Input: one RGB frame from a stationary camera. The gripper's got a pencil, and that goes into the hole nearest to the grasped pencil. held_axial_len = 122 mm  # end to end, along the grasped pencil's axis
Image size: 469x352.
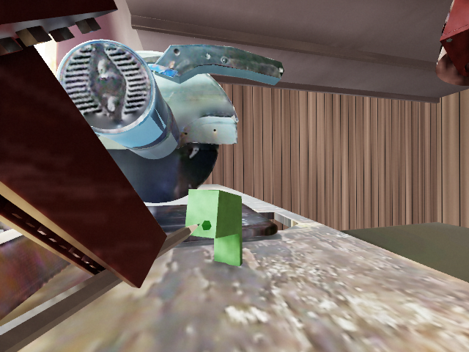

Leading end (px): (199,224)
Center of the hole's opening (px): (206,225)
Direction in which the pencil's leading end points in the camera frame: [0.31, -0.06, 0.95]
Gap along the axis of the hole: 6.0 mm
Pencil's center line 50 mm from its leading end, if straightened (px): (142,227)
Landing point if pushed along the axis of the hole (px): (203,223)

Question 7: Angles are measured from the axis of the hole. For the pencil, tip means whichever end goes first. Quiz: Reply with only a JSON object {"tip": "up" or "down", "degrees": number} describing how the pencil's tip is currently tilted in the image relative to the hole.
{"tip": "up", "degrees": 14.7}

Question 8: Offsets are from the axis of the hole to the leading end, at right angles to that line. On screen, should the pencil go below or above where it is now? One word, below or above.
below

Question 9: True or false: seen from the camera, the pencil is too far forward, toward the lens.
False

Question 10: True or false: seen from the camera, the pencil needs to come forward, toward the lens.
True

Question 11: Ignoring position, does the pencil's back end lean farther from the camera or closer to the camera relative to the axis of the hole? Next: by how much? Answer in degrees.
Closer, 1.6°
